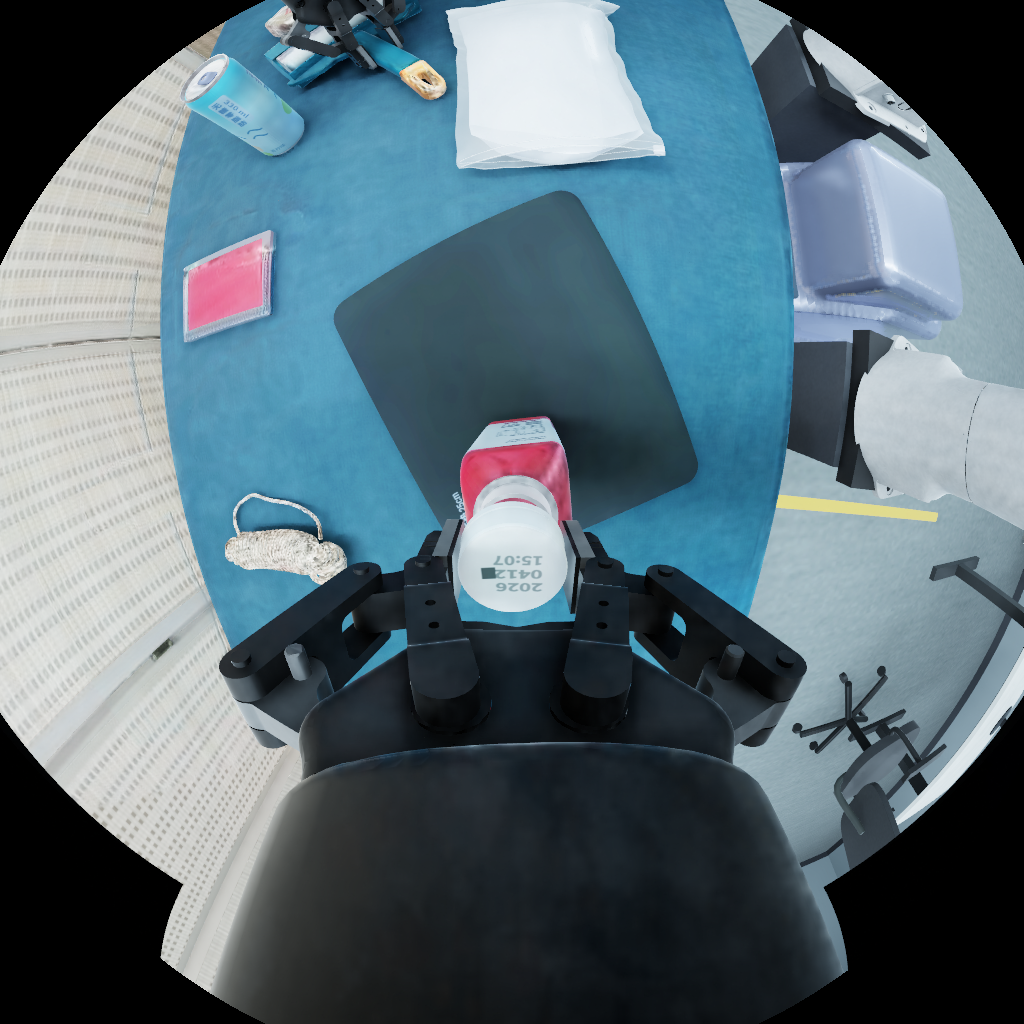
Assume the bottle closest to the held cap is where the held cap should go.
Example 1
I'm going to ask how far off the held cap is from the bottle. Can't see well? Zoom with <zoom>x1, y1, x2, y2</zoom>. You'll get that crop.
<zoom>450, 450, 610, 610</zoom>
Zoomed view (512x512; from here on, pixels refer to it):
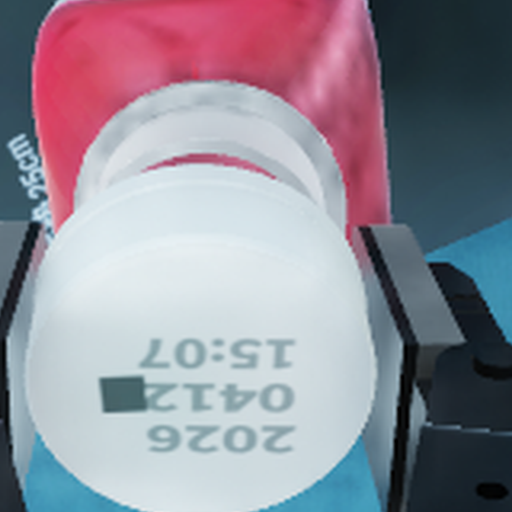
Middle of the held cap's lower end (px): [199, 310]
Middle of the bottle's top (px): [205, 259]
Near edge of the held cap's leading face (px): [217, 163]
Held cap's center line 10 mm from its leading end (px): [199, 358]
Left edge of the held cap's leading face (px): [34, 297]
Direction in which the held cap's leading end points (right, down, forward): [-0.01, -0.48, 0.88]
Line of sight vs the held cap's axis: 34°
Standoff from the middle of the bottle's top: 17 mm
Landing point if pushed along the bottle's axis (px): [205, 256]
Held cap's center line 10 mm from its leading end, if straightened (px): [194, 347]

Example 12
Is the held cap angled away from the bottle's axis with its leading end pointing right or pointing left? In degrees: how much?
Left, 4°

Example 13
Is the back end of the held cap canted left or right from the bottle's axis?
Right

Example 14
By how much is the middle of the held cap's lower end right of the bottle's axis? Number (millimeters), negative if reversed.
0

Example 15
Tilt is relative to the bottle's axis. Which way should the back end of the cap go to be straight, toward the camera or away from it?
Toward the camera, by 8°.

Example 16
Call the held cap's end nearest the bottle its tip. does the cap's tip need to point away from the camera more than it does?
yes
